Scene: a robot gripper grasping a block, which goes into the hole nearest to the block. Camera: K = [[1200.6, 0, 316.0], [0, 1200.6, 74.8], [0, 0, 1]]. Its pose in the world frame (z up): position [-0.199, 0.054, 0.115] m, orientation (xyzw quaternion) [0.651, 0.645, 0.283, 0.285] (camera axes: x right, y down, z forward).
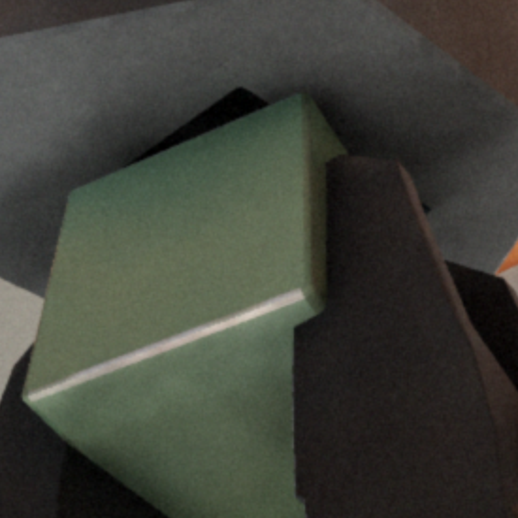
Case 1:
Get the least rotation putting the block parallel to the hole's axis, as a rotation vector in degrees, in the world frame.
[1, 12, 0]

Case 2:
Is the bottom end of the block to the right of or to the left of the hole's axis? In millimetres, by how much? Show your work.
Leading end at [252, 229], hole at [247, 209]
Gap along the axis ≈ 4.5 mm
Pushed straight in, it lands at [253, 196]
Its miss has a component of 4.9 px to the right
Scale that way ≈ 8.76 px/mm
Offset = 4.9 / 8.76 = 0.6 mm
Final answer: right, 0.6 mm

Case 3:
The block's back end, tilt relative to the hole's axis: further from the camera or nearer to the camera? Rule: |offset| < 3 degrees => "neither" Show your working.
Leading end at [252, 229]
20 mm back along its center line: [246, 370]
If it were straight, that would be at [244, 394]
The difference has a component of 20.0 px nearer to the camera
At about 4.96 px/mm, that's 20.0 / 4.96 = 4.0 mm
Its back end leans asin(4.0 / 20) = 12° that way, so its leading end points further from the camera
Final answer: nearer

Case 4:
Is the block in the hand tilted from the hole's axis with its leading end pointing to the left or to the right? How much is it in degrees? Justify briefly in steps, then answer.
Leading end at [252, 229]
20 mm back along its center line: [246, 370]
If it were straight, that would be at [244, 394]
The difference has a component of 0.6 px to the right
At about 10.15 px/mm, that's 0.6 / 10.15 = 0.1 mm
Its back end leans asin(0.1 / 20) = 0° that way
Final answer: 0 degrees

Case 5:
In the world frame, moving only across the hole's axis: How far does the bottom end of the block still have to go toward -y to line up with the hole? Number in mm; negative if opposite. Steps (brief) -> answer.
Move to the right ≈ -0.6 mm, along [0.08, 1.00, 0.00]
Move further from the camera ≈ 2.5 mm, along [1.00, -0.08, 0.00]
y: -0.6 × 1.0 + 2.5 × -0.08 = -0.8 mm
Final answer: 0.8

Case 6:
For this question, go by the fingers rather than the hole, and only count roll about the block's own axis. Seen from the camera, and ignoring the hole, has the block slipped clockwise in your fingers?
Yes

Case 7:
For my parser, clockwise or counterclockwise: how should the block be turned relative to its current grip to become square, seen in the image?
counterclockwise

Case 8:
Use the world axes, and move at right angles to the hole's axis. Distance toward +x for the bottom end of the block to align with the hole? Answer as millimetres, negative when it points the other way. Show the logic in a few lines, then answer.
Move to the right ≈ -0.6 mm, along [0.08, 1.00, 0.00]
Move further from the camera ≈ 2.5 mm, along [1.00, -0.08, 0.00]
x: -0.6 × 0.08 + 2.5 × 1.0 = 2.5 mm
Final answer: 2.5

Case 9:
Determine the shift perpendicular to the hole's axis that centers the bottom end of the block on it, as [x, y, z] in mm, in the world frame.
[2.5, -0.7, 0.0]

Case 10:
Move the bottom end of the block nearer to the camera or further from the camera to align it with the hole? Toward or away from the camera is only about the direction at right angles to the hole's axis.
further

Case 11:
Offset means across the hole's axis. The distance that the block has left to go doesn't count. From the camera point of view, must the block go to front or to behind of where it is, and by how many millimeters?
To behind, 2.5 mm

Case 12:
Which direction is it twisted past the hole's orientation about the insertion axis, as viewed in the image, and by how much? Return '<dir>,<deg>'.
clockwise,18
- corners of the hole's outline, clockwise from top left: [62, 210], [240, 85], [433, 209], [254, 309]
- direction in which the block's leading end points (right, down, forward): [-0.02, -0.58, 0.81]
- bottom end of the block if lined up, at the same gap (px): [246, 242]
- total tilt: 12 degrees
